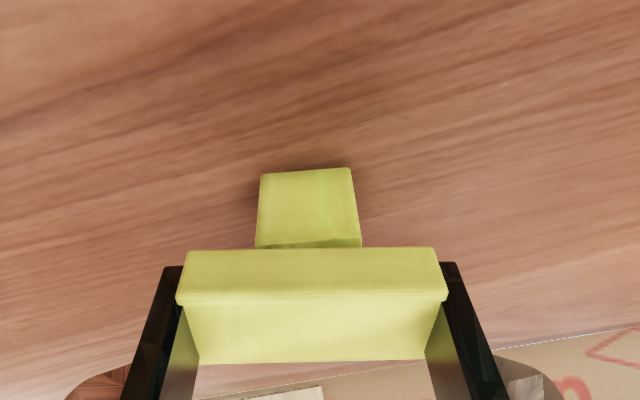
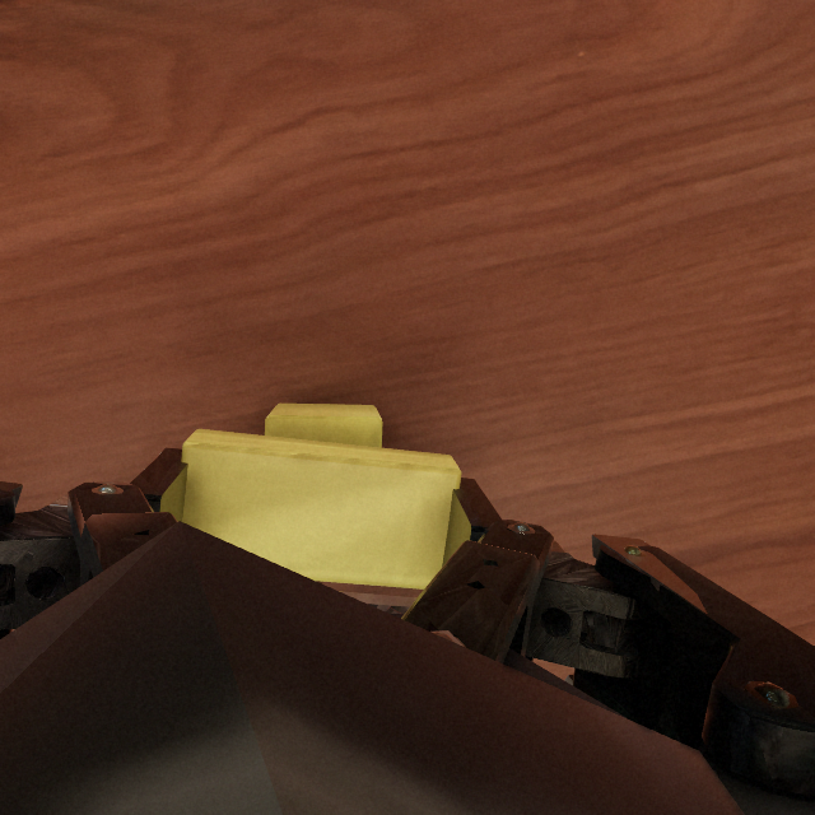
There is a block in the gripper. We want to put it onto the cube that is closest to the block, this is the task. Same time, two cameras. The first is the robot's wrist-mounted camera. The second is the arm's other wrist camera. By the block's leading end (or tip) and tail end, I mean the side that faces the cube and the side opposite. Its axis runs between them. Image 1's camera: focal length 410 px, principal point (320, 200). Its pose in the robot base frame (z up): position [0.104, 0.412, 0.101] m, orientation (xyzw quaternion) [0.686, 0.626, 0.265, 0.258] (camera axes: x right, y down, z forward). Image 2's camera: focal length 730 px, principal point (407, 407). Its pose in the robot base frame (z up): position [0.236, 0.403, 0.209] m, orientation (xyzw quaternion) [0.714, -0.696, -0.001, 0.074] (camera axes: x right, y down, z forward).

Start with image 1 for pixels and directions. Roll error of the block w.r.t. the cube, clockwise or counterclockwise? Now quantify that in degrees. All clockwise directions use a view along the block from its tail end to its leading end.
Clockwise, 5 deg
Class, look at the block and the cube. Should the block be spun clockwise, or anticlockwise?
anticlockwise
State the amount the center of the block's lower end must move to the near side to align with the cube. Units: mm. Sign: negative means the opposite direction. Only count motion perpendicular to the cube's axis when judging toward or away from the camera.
-5.0
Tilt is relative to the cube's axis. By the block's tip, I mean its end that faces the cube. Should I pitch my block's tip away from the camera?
No.
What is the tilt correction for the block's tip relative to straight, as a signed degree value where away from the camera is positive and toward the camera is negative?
-4°
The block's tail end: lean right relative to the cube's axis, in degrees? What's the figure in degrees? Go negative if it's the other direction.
0
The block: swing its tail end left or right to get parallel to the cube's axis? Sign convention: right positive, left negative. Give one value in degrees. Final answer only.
0
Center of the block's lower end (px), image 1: (311, 283)
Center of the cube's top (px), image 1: (311, 274)
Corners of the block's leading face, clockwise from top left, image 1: (186, 247), (433, 244), (414, 313), (206, 317)
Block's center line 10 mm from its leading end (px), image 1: (312, 315)
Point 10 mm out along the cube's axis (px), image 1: (312, 305)
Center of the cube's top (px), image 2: (321, 473)
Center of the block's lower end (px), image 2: (320, 499)
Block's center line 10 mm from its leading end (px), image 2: (319, 513)
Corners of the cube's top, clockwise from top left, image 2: (261, 413), (383, 415), (379, 532), (260, 532)
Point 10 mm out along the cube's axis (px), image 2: (321, 482)
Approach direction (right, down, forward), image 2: [-0.10, -0.11, 0.99]
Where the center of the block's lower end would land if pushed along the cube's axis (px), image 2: (320, 493)
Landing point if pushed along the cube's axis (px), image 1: (310, 263)
